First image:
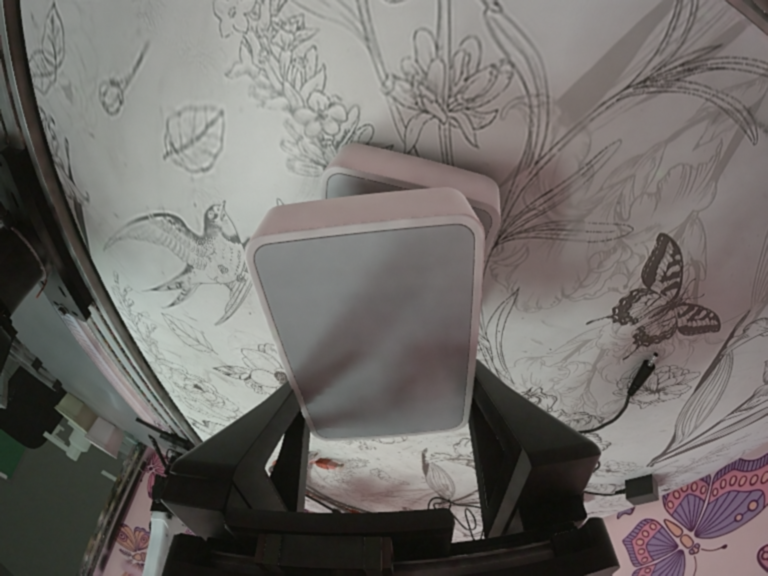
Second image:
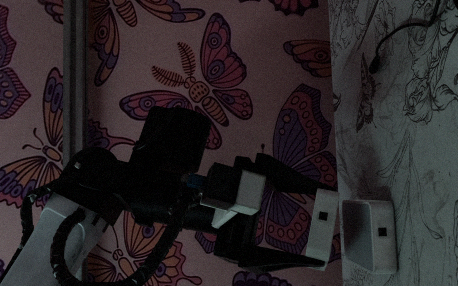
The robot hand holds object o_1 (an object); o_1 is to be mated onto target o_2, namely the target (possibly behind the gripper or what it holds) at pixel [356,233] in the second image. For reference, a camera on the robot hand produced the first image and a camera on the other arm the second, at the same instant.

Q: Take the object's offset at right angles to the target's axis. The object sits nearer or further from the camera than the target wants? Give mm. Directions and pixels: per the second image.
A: Further, 4.2 mm.

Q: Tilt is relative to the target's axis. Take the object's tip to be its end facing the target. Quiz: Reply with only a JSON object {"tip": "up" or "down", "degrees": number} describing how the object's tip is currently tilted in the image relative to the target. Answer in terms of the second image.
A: {"tip": "down", "degrees": 14}

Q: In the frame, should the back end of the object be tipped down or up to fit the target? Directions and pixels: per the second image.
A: down

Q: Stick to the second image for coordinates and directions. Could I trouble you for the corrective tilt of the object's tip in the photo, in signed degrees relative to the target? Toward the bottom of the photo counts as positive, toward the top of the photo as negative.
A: -14°

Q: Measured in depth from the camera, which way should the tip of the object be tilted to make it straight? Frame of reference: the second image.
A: Away from the camera
